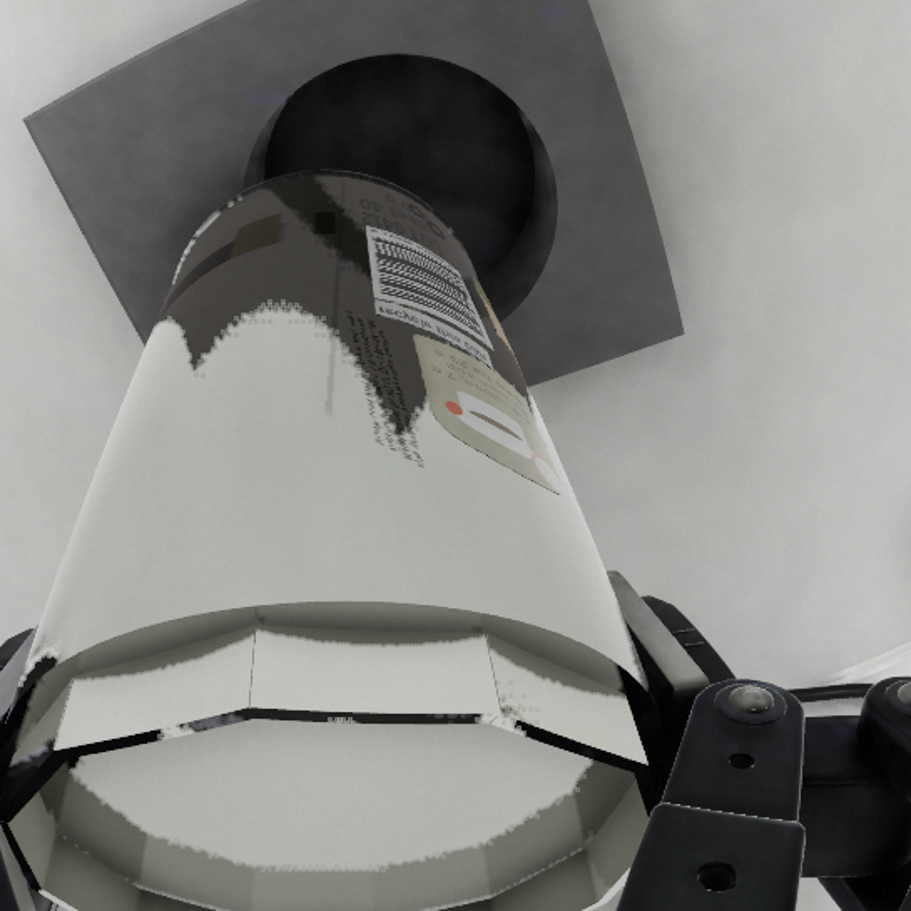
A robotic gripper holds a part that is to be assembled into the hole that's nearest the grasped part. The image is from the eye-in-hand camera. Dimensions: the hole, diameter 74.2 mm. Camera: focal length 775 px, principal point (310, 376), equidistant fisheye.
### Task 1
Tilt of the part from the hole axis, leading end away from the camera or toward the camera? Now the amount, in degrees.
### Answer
Toward, 1°
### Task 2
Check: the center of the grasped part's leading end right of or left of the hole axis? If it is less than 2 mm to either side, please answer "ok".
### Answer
Left
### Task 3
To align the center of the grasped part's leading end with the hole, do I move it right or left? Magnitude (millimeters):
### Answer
Right, 14 mm
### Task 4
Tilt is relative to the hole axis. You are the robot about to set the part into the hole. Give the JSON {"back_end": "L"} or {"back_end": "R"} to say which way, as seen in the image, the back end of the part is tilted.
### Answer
{"back_end": "R"}
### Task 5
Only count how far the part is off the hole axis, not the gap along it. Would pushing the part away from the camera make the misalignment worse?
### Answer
Yes
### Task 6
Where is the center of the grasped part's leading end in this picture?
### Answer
(325, 321)
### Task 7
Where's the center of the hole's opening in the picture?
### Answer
(399, 213)
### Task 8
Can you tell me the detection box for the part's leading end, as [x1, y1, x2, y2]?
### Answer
[171, 169, 480, 450]
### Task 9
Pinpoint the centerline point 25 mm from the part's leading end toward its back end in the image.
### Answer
(326, 374)
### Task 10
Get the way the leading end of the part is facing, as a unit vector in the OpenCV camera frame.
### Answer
[0.01, -0.50, 0.87]
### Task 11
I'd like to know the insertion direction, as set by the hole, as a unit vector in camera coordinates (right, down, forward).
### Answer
[0.11, -0.47, 0.88]
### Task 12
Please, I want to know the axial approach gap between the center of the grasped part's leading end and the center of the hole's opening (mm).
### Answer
9 mm
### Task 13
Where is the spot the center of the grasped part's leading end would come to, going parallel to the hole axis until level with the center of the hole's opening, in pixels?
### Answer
(328, 307)
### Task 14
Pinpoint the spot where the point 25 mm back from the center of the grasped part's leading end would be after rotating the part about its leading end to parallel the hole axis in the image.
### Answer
(314, 371)
